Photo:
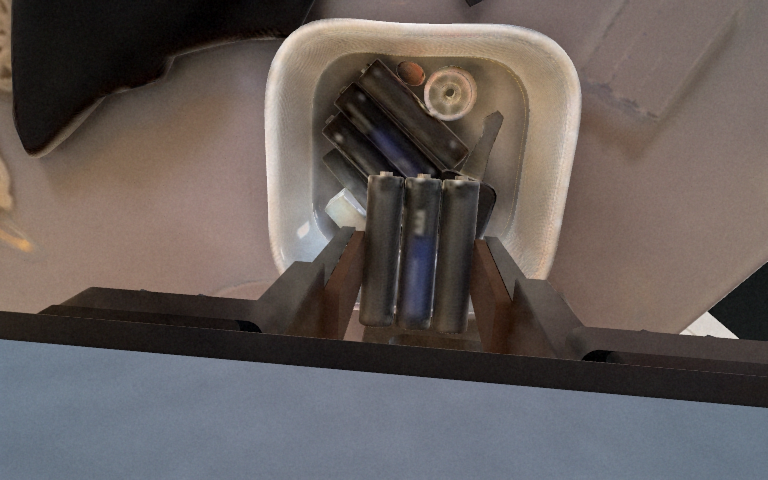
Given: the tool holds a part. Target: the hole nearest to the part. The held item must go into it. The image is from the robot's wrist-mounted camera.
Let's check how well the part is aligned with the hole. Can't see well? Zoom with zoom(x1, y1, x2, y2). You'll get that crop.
zoom(260, 100, 590, 430)
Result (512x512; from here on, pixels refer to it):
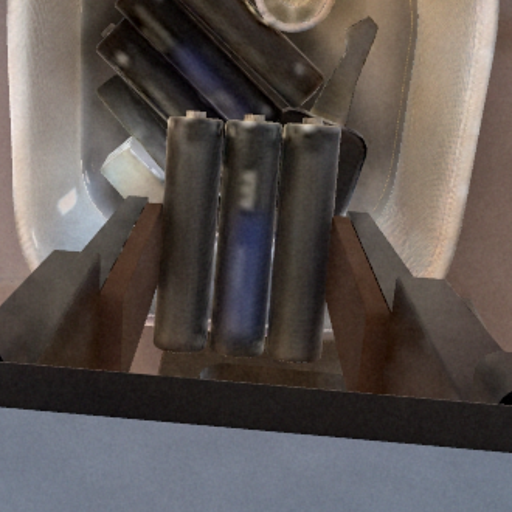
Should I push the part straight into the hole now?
Not yet. Swing the part's tail end 14 degrees to the near side, pivoting on its leading end. Move the part 9.3 mm right and 9.0 mm to the far side. Then slide it straight in.
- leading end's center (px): (236, 352)
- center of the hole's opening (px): (281, 382)
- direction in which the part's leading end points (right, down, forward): [-0.07, 0.99, 0.13]
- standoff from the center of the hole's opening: 11.4 mm
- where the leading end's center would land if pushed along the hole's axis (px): (231, 402)
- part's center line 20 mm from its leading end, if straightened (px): (244, 255)
